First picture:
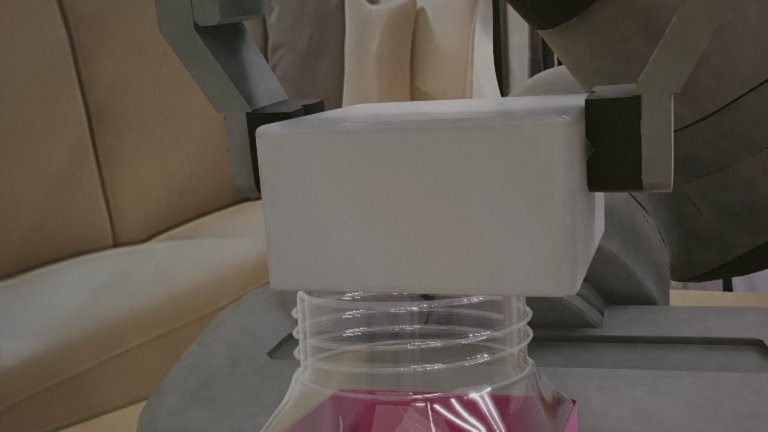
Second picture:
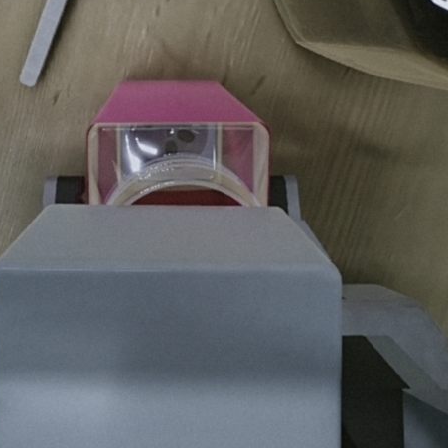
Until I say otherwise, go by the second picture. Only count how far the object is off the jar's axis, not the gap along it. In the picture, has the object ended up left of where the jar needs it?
Yes

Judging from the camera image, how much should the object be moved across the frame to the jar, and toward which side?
6.1 mm toward the right

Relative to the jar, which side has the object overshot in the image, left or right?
Left

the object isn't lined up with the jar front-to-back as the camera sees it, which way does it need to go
forward, toward the camera

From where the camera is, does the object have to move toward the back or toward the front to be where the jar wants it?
front

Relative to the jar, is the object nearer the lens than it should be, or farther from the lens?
Farther

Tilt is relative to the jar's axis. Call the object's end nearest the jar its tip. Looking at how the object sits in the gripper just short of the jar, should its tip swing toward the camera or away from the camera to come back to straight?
Its tip should swing 6° toward the camera.

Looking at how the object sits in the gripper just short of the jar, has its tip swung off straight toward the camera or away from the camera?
Its tip has swung 6° away from the camera.
